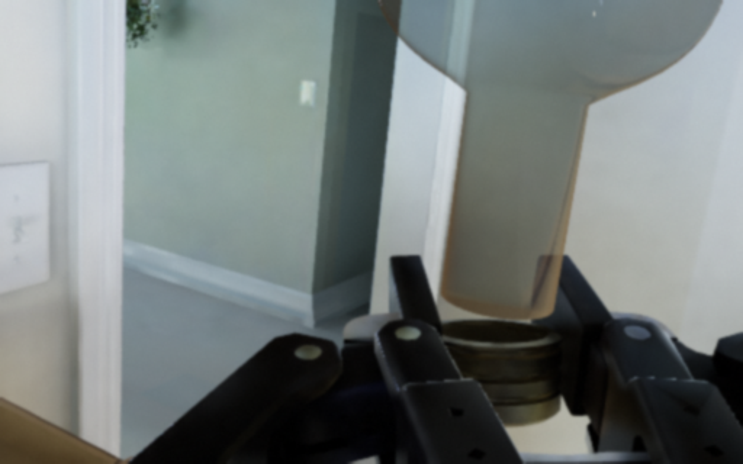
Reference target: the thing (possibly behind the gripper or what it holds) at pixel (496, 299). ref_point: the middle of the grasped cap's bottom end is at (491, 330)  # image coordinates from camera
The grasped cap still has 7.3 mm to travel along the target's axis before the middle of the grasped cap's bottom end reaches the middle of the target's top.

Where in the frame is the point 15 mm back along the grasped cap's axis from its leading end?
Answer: (489, 396)
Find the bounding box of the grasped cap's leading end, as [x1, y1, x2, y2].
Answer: [422, 317, 562, 346]
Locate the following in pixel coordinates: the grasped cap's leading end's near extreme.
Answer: (487, 346)
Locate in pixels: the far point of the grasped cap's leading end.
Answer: (494, 318)
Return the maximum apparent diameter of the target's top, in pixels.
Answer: 115 px
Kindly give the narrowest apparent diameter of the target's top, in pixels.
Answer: 35 px
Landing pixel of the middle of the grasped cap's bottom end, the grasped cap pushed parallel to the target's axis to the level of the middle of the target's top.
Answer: (495, 299)
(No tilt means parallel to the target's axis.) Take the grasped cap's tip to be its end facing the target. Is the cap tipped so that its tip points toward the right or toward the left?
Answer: Its tip points toward the left.
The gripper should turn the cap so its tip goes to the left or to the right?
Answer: So the tip goes to the right.
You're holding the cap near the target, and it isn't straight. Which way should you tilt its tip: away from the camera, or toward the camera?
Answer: toward
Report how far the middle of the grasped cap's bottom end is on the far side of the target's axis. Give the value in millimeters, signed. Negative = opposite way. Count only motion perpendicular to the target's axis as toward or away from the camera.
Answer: -0.7
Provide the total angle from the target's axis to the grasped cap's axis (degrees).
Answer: 11.5°
